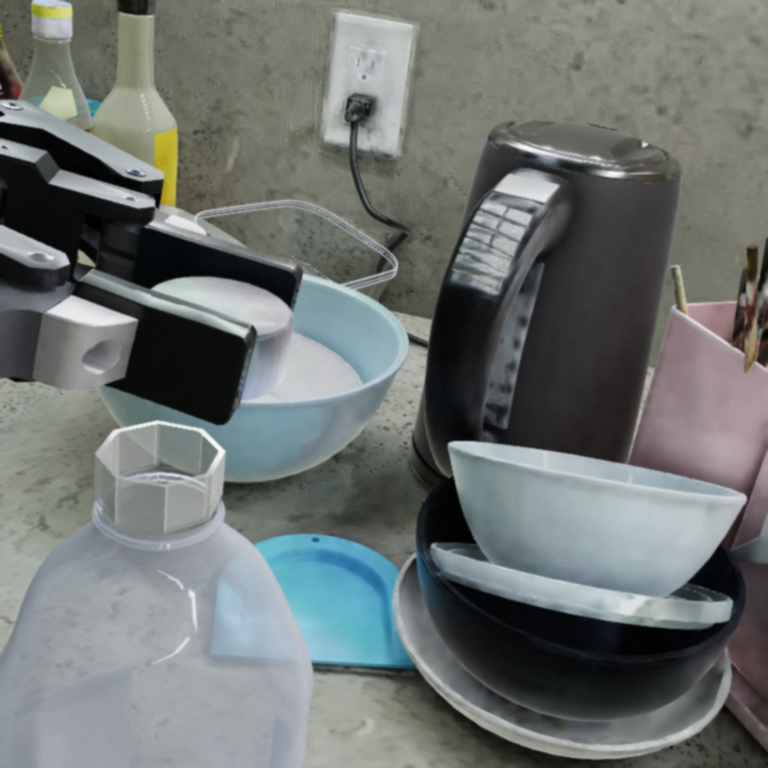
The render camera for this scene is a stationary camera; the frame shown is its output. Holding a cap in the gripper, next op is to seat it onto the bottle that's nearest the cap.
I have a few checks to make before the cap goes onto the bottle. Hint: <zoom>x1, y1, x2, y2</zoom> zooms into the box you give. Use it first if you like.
<zoom>30, 210, 390, 570</zoom>
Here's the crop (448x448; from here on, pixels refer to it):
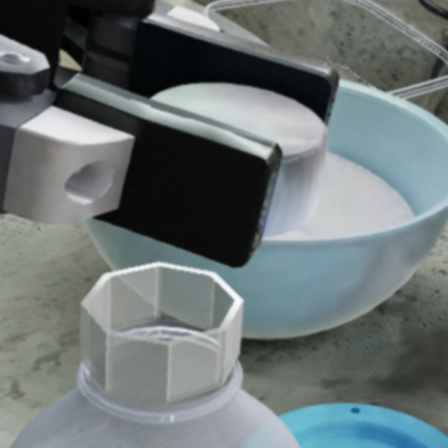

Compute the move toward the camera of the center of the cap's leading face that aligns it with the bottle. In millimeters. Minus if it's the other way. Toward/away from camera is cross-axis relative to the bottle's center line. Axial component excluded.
10.6

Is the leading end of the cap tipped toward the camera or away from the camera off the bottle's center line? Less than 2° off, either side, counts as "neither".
neither

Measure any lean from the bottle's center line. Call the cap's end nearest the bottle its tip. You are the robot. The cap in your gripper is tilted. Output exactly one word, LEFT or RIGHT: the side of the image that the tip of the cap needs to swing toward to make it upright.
RIGHT

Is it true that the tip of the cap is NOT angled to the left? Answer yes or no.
no
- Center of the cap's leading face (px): [226, 193]
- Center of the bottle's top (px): [163, 301]
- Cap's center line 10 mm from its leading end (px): [231, 144]
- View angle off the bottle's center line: 59°
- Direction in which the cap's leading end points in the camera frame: [-0.18, 0.87, 0.46]
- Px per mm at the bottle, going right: 5.7
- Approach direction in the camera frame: [-0.13, 0.88, 0.45]
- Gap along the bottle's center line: 17.1 mm
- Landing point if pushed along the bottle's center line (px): [221, 274]
